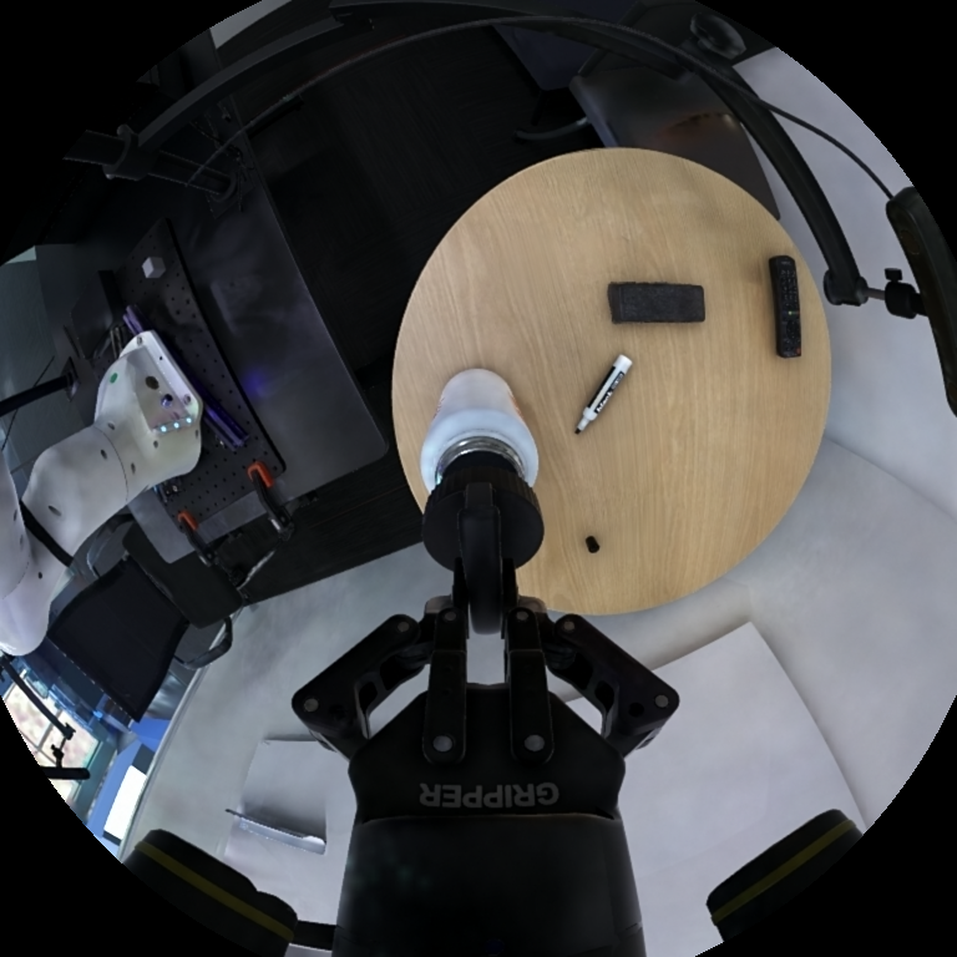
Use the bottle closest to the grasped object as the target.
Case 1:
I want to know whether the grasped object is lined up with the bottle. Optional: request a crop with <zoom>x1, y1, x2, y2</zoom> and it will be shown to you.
<zoom>370, 400, 620, 650</zoom>
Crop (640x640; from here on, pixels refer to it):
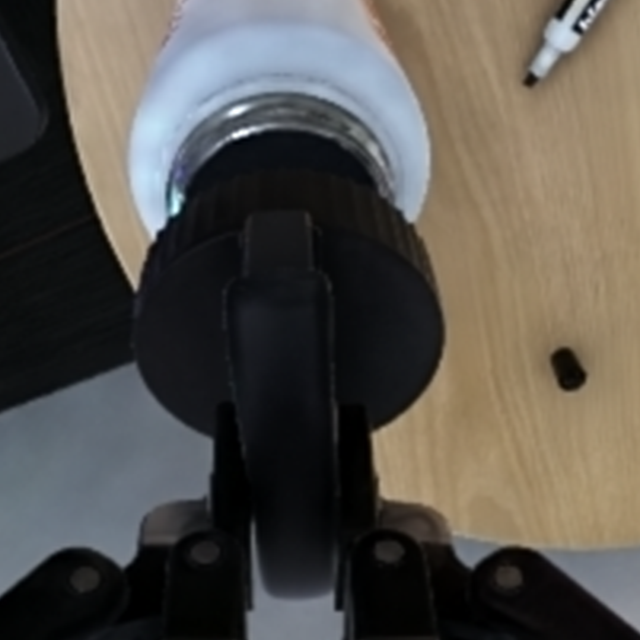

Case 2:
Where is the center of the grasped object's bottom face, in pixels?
[286, 289]

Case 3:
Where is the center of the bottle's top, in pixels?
[282, 225]

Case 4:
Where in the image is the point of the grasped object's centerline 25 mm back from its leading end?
[288, 363]

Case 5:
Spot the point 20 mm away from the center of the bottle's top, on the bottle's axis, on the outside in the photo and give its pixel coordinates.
[283, 263]

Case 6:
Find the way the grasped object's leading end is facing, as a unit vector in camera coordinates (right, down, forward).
[-0.01, -0.55, 0.83]

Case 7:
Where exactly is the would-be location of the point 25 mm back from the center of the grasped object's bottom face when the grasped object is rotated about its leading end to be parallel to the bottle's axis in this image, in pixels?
[289, 351]

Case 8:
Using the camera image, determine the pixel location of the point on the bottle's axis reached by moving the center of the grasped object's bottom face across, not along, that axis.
[284, 287]

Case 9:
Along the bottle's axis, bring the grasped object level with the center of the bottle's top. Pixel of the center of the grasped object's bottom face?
[284, 228]

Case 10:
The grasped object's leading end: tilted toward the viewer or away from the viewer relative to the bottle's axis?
Toward

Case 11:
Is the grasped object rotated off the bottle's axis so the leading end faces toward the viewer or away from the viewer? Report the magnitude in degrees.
7.5° toward

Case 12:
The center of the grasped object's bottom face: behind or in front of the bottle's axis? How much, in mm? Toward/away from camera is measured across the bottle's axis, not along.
1 mm behind

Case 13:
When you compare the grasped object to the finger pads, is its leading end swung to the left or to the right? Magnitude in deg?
0.7° left
